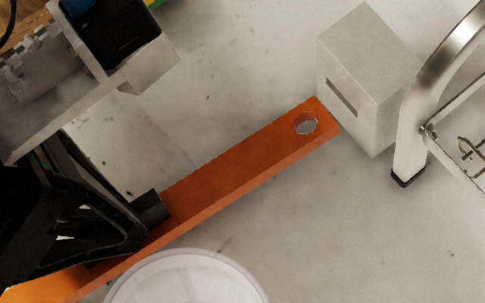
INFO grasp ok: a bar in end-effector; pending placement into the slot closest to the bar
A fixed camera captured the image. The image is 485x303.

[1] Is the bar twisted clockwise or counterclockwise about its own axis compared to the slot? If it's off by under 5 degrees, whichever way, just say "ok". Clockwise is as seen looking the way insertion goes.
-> counterclockwise

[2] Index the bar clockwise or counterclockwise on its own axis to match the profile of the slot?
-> clockwise

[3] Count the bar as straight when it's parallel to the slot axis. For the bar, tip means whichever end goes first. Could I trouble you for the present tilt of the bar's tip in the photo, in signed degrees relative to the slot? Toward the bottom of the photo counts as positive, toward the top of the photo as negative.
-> +5°

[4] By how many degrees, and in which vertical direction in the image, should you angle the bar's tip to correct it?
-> 5° up

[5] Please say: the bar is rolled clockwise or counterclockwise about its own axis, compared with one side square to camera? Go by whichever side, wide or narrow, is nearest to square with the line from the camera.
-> counterclockwise

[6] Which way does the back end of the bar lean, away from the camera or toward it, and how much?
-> Away from the camera, 5 degrees.

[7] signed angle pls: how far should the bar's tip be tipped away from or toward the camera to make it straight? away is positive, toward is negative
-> +5°
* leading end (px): [327, 113]
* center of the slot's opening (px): [341, 97]
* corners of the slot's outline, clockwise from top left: [326, 76], [357, 111], [357, 118], [326, 83]
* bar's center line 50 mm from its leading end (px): [246, 165]
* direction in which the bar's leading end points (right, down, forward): [0.84, -0.53, 0.08]
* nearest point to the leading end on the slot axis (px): [324, 110]
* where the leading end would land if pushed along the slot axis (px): [345, 100]
